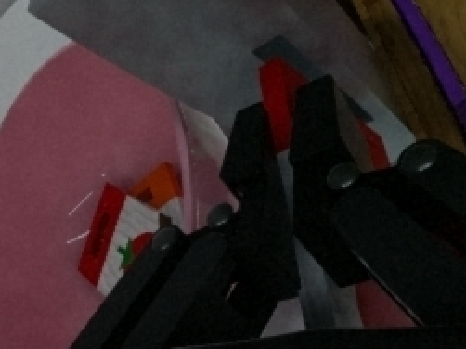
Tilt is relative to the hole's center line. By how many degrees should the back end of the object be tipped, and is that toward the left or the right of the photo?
4.1°, toward the right.
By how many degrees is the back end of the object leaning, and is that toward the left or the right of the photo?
4.1°, toward the left.
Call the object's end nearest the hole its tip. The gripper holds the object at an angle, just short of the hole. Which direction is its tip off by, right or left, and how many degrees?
Right, 4.1 degrees
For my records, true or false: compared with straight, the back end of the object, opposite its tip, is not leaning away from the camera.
True
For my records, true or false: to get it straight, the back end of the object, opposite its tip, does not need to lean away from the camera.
False
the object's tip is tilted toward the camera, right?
no
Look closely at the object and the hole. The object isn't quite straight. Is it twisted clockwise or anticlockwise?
anticlockwise
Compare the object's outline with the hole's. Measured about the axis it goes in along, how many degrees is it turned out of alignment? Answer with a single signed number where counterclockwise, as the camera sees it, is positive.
+3.0 degrees
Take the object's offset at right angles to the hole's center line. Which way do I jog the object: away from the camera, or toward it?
toward
